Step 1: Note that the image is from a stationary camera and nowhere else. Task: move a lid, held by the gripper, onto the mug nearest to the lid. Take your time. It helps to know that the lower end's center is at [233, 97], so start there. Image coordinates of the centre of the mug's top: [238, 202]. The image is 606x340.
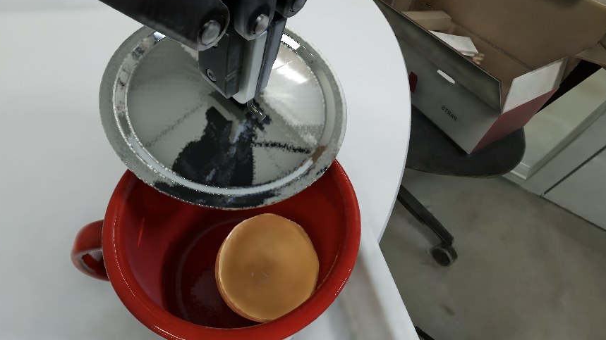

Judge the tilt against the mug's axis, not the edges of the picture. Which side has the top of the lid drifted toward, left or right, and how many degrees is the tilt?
Right, 6°
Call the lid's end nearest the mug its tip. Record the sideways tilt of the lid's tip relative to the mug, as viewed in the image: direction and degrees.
Left, 6°
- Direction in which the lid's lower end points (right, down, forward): [-0.21, 0.48, 0.85]
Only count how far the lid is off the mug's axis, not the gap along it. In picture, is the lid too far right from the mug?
No
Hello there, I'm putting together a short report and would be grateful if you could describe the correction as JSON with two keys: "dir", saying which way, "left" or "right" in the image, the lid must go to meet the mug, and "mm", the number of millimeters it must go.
{"dir": "right", "mm": 0.7}
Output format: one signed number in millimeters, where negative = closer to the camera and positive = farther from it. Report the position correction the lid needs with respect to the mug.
-44.1
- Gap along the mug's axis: 12.3 mm
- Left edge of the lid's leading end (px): [121, 92]
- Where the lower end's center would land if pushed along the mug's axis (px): [233, 117]
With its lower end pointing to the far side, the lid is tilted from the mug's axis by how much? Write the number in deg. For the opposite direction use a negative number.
+12
